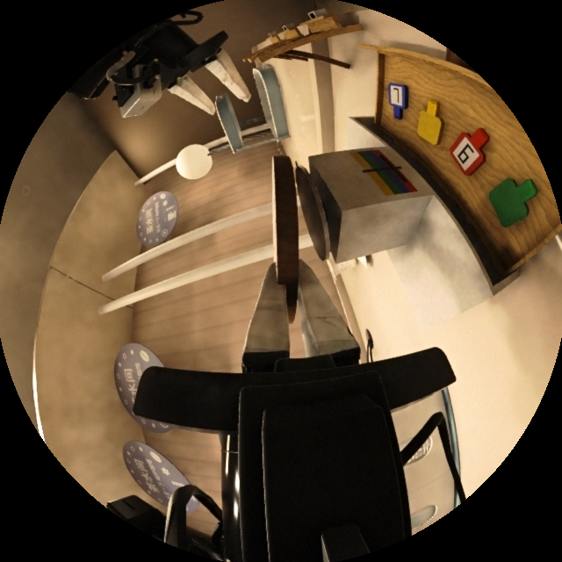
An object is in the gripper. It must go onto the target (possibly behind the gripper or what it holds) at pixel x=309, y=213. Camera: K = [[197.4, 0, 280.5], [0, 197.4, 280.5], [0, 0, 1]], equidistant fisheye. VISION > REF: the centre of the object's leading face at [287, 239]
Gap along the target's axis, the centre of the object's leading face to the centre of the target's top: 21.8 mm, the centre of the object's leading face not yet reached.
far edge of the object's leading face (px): [282, 237]
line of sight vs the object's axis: 85°
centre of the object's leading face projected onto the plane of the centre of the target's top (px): [312, 233]
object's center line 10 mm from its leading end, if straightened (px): [275, 243]
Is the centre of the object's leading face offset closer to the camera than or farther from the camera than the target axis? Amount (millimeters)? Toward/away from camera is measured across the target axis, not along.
Unclear from this view: somewhere between 4.0 mm farther and 25.0 mm farther. I'd look again from closer, or from another side.
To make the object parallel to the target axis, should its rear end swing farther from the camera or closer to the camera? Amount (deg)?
farther, 3°
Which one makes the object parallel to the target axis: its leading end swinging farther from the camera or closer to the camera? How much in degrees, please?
closer, 3°
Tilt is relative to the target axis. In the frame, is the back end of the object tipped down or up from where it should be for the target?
up
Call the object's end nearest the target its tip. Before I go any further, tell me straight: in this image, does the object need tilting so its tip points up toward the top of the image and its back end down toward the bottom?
Yes
